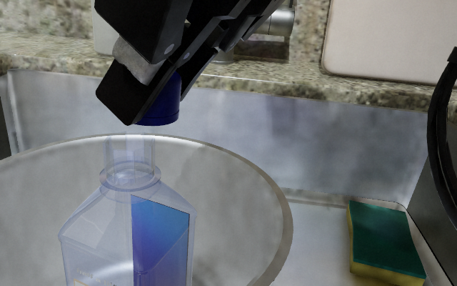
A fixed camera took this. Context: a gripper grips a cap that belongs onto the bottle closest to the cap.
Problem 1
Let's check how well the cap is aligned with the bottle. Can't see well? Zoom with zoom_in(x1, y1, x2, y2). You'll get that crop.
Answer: zoom_in(50, 50, 220, 220)
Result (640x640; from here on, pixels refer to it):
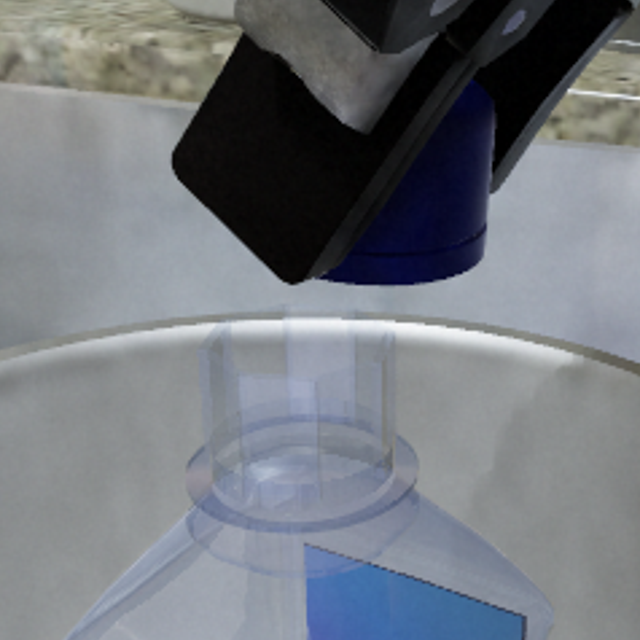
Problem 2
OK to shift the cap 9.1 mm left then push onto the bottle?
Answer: No. Tilt the cap's upper end 3° left, pivoting on its leading end. Then make that move, and slide it straight on.
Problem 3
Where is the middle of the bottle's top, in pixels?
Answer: (299, 339)
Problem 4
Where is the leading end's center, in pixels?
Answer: (366, 238)
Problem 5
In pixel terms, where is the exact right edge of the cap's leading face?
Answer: (484, 245)
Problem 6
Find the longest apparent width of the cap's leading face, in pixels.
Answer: 242 px
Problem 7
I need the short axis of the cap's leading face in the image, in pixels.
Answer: 87 px
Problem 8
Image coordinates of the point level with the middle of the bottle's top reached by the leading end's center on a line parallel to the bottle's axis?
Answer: (367, 335)
